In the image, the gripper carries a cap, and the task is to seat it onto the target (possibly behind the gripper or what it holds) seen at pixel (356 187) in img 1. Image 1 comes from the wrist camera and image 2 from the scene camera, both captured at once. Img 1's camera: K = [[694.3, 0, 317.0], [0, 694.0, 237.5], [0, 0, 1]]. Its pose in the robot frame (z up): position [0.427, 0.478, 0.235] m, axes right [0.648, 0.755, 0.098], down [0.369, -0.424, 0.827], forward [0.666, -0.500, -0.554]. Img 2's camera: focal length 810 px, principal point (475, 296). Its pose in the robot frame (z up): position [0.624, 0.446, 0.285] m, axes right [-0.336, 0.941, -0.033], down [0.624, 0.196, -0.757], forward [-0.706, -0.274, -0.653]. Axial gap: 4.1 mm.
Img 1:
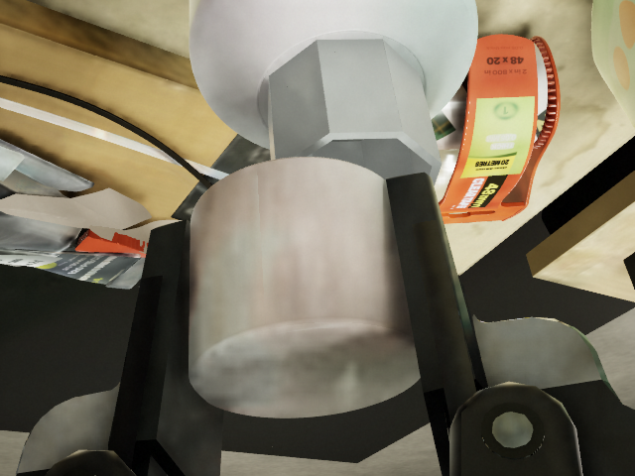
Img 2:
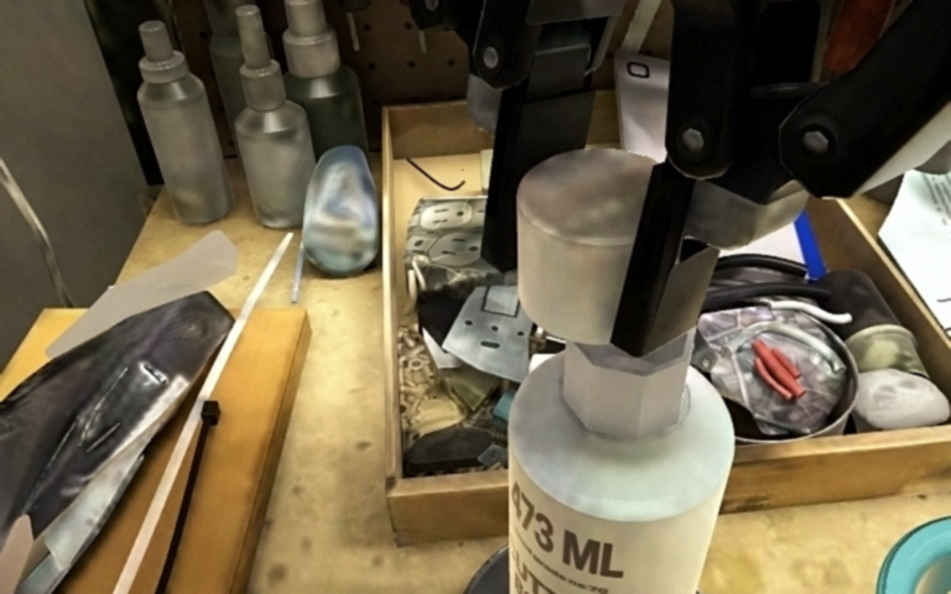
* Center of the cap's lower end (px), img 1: (296, 223)
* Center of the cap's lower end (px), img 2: (595, 292)
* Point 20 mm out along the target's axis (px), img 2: (641, 252)
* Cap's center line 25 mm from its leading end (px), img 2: (601, 192)
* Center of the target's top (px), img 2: (631, 329)
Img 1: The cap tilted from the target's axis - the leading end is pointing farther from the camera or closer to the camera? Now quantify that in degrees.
Closer, 1°
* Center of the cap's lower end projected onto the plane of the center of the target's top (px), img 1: (294, 201)
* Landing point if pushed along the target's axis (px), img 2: (594, 306)
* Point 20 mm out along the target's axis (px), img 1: (375, 300)
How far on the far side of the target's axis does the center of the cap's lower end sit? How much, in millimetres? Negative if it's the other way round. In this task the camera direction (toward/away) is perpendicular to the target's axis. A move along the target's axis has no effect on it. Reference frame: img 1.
2
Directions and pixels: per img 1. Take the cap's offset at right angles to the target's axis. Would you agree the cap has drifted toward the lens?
No
